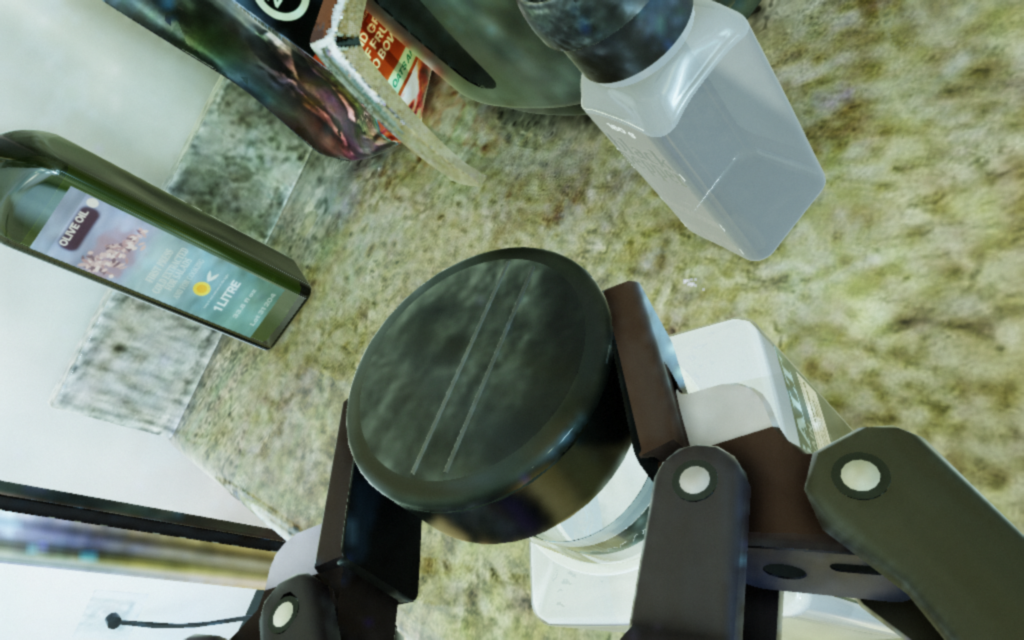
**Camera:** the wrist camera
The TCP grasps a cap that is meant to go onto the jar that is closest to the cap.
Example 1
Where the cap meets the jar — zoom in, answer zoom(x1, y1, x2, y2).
zoom(300, 120, 800, 620)
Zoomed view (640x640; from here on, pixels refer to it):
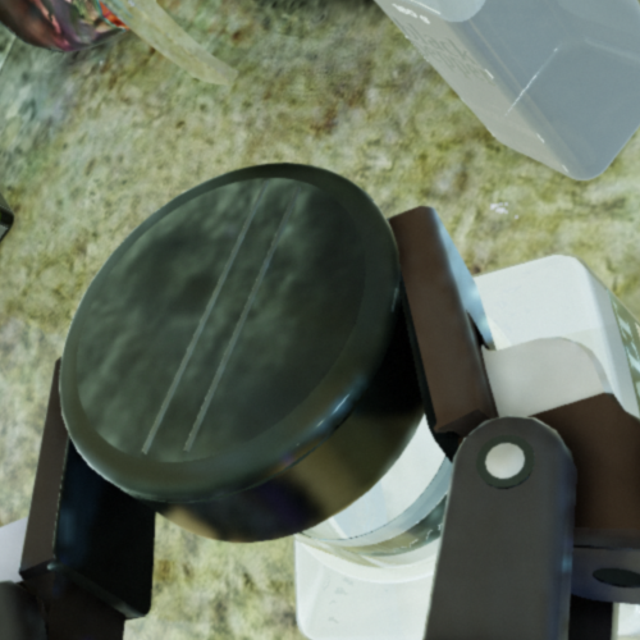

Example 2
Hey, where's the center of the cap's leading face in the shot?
(273, 370)

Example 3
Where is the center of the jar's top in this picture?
(338, 402)

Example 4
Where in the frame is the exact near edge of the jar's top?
(455, 457)

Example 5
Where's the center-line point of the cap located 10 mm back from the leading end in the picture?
(243, 339)

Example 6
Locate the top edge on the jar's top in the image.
(395, 275)

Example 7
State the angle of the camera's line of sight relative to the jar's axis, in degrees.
37

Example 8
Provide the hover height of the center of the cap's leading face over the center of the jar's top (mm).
19.2

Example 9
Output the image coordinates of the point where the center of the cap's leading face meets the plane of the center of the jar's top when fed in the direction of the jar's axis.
(339, 402)

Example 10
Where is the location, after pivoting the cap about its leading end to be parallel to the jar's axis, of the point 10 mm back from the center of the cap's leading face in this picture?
(232, 351)

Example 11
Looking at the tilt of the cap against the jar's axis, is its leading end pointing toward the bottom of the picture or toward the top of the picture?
down

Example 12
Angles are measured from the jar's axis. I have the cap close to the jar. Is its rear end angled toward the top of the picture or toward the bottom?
Top

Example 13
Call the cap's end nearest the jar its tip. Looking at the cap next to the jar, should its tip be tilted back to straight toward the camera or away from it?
Its tip should be tilted back toward the camera.

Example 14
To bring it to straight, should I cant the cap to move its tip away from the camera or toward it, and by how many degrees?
Tip toward the camera, 4°

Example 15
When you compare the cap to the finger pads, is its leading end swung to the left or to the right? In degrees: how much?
0°
